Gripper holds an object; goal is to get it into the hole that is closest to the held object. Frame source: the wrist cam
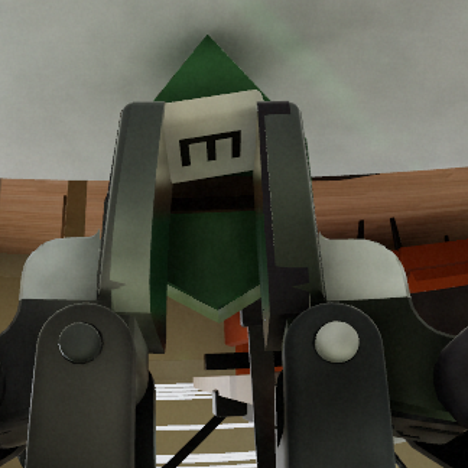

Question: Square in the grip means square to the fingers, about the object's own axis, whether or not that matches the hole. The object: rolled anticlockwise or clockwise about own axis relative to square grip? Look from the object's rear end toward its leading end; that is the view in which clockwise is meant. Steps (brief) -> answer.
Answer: Across its leading end, its midline runs from x=166, y=176 to x=260, y=160
Square in the fingers, that would run from x=165, y=169 to x=261, y=167
So it's rolled about 11° anticlockwise
Final answer: Anticlockwise

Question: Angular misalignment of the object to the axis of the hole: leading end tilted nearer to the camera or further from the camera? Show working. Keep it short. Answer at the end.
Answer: If it were straight, the object would be seen about 21° from end-on
It's seen about 35° from end-on
Its rear end leans 35 - 21 = 14° further from the camera, so its leading end points nearer to the camera
Final answer: Nearer

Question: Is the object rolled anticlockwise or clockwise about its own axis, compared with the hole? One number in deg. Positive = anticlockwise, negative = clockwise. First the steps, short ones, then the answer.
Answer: Across its leading end, its midline runs from x=166, y=176 to x=260, y=160
Matched to the hole, that would run from x=165, y=170 to x=261, y=166
So it's rolled about 9° anticlockwise
Final answer: 9

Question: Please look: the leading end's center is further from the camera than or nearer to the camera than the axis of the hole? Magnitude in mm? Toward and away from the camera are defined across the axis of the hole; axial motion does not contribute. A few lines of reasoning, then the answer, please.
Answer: Leading end at x=213, y=168, hole at x=213, y=194
Gap along the axis ≈ 2.8 mm
Pushed straight in, it lands at x=213, y=173
Its miss has a component of 20.9 px further from the camera
Scale that way ≈ 4.72 px/mm
Offset = 20.9 / 4.72 = 4.4 mm
Final answer: 4.4 mm further

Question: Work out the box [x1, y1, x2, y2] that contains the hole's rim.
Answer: [161, 177, 266, 211]

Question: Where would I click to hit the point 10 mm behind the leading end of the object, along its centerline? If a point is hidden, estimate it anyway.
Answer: x=212, y=137
